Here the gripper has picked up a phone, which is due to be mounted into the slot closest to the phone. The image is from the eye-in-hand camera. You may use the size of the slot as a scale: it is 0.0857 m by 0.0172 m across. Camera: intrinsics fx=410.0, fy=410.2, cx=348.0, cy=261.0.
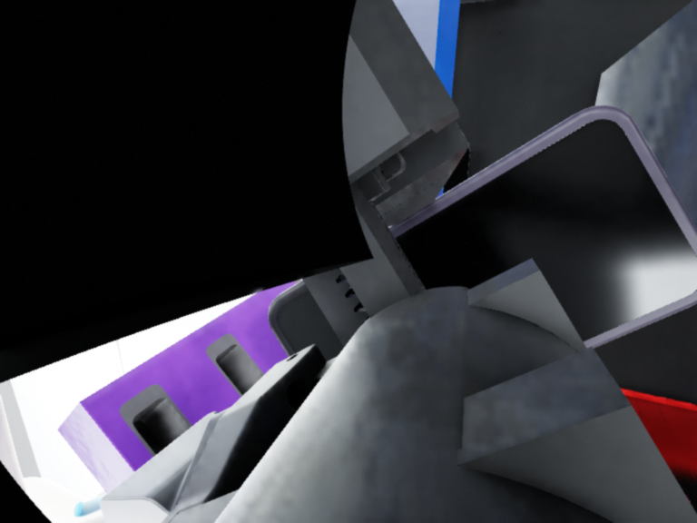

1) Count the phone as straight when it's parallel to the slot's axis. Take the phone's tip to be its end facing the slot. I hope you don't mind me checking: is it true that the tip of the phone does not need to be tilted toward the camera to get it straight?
Yes
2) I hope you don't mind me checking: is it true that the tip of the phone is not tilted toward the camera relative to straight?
No
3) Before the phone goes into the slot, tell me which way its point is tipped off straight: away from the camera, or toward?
Toward
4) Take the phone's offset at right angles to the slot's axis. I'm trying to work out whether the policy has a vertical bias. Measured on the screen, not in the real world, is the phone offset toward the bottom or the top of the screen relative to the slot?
Top
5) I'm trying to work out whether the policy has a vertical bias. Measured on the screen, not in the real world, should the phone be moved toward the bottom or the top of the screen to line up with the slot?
Bottom
